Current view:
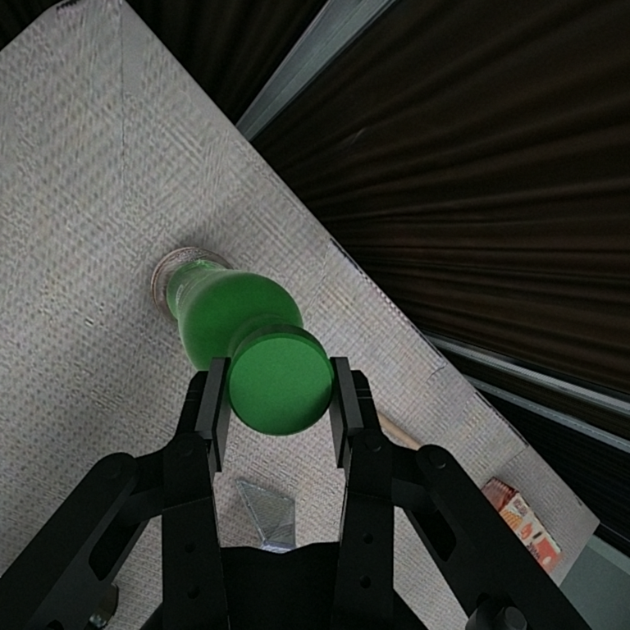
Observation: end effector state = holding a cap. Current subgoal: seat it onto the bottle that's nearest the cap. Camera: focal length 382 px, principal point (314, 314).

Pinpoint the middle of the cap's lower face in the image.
(280, 371)
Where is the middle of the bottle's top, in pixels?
(273, 357)
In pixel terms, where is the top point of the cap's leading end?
(279, 323)
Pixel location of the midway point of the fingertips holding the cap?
(280, 382)
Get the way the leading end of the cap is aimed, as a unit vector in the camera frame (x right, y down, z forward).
[-0.09, -0.19, 0.98]
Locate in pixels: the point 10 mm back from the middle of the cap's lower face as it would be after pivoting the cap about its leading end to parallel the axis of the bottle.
(289, 379)
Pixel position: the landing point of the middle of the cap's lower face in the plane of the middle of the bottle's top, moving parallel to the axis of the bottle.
(273, 364)
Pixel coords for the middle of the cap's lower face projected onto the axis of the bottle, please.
(280, 364)
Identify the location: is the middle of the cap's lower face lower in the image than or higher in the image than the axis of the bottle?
lower
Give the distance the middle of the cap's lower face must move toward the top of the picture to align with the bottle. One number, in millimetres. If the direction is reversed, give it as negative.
3.0
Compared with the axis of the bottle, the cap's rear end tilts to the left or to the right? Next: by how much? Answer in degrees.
left, 18.2 degrees
